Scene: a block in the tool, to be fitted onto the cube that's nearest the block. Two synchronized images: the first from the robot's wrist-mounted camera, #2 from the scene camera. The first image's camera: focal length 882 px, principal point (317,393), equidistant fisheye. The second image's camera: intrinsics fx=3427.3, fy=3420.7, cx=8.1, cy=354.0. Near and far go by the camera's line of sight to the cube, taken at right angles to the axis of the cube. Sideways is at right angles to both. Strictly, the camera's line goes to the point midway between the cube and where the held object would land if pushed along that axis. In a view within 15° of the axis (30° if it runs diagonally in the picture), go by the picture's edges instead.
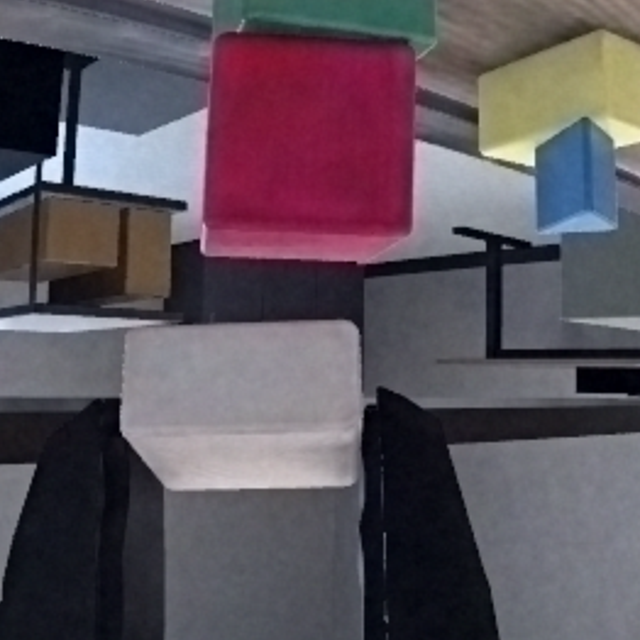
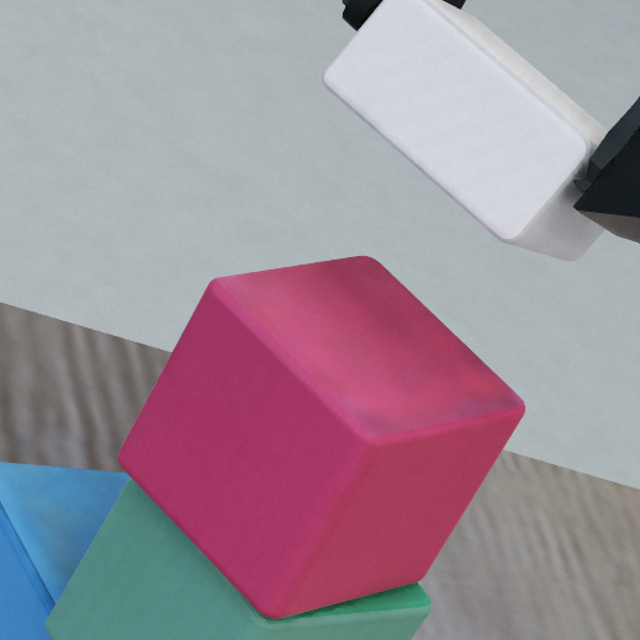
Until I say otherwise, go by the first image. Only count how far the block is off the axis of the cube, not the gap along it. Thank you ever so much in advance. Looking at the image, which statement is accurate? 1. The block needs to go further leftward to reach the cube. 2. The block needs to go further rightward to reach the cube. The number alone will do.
2
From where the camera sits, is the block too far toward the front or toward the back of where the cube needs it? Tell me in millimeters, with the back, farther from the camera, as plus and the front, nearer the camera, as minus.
-8.4 mm
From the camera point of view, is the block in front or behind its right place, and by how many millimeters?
In front, 8.4 mm
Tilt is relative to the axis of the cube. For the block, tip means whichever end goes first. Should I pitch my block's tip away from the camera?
No.
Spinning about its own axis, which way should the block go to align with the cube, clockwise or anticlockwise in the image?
It should go clockwise.
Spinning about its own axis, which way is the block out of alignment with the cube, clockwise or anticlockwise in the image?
It's out anticlockwise.
